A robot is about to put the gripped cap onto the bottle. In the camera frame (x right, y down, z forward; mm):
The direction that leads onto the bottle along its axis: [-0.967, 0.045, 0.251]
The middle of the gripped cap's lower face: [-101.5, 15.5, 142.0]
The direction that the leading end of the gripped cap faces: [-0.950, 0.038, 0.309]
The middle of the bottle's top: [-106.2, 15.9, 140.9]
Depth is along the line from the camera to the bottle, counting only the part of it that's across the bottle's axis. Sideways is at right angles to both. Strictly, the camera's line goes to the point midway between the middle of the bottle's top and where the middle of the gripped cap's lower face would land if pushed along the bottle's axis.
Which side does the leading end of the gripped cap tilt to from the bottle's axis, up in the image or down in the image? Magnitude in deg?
Up, 0.7°
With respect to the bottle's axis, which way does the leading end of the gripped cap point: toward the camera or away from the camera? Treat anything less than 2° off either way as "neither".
Away
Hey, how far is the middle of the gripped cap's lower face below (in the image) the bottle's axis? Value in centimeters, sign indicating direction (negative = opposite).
0.0
